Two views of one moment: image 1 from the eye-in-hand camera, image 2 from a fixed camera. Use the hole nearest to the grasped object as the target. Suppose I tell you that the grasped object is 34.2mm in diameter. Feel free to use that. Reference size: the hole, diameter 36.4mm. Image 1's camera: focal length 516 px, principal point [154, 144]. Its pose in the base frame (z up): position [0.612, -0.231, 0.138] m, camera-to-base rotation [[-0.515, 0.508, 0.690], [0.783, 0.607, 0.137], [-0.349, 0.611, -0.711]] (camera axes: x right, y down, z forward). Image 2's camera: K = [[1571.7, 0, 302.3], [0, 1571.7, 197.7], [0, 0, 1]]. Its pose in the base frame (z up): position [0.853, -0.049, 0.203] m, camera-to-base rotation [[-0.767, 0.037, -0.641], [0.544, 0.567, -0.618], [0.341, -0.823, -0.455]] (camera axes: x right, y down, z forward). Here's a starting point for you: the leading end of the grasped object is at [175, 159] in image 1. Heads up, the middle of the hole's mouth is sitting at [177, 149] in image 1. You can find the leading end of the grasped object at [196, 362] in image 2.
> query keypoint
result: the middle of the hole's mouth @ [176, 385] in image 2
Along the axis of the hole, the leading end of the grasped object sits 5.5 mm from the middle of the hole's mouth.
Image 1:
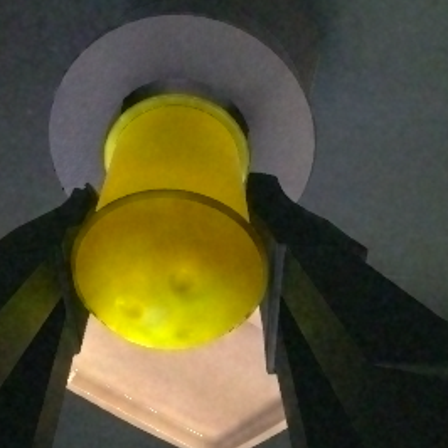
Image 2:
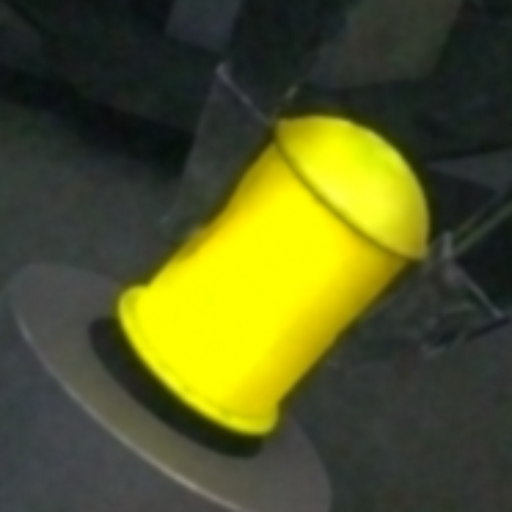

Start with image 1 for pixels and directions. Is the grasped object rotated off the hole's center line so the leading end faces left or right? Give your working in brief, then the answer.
Leading end at [175, 159]
30 mm back along its center line: [170, 235]
If it were straight, that would be at [159, 225]
The difference has a component of 13.3 px right
At about 5.38 px/mm, that's 13.3 / 5.38 = 2.5 mm
Its rear end leans asin(2.5 / 30) = 5° that way, so its leading end points left
Answer: left
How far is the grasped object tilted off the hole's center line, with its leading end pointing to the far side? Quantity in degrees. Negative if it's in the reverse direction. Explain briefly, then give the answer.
If it were straight, the grasped object would be seen about 25° from end-on
It's seen about 28° from end-on
Its rear end leans 28 - 25 = 3° to the far side, so its leading end points to the near side
Answer: -3
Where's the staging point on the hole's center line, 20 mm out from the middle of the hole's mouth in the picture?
[168, 186]
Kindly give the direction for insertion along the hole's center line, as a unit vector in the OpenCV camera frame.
[0.14, -0.38, 0.91]
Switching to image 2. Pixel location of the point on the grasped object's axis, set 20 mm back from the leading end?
[270, 279]
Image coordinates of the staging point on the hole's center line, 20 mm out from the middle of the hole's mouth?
[245, 296]
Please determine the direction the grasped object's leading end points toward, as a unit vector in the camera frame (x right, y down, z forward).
[-0.64, 0.72, 0.26]
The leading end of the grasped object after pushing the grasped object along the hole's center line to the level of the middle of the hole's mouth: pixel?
[177, 387]
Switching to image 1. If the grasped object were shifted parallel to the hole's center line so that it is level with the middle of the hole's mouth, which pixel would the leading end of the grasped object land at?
[178, 150]
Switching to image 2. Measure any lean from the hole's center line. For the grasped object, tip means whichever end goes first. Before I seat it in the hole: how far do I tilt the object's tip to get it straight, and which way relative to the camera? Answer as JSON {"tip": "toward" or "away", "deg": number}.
{"tip": "toward", "deg": 4}
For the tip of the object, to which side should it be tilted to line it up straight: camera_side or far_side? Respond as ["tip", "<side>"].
["tip", "camera_side"]
